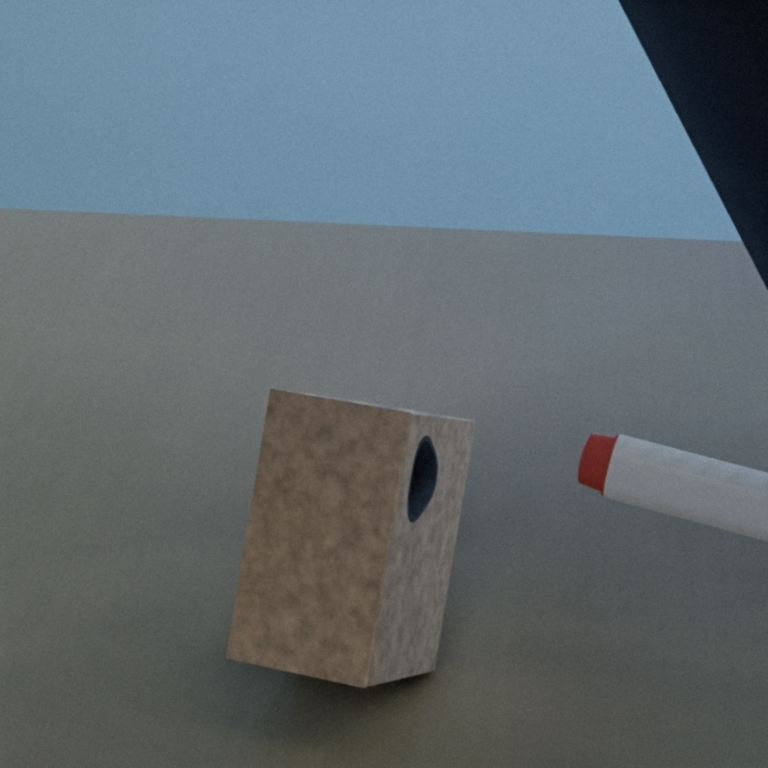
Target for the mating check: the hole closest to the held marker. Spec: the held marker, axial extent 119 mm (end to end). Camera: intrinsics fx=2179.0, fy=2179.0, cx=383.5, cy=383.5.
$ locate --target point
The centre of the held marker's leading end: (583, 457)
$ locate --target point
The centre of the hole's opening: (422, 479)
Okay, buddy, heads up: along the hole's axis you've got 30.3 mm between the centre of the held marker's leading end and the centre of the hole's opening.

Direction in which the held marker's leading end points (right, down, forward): [-0.93, -0.25, 0.29]
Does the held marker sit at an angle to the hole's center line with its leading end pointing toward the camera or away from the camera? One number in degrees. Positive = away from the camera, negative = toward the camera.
-3
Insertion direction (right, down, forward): [-0.93, -0.16, 0.33]
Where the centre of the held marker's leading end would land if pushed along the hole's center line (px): (436, 432)
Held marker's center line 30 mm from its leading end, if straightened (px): (737, 484)
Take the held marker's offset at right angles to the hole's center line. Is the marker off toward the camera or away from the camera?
away from the camera
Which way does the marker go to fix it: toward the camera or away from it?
Toward the camera, 3.4 mm.
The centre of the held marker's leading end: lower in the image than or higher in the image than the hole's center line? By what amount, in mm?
Higher, 9.6 mm
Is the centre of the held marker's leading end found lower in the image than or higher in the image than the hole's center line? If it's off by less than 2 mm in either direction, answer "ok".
Higher
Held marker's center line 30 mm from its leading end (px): (735, 498)
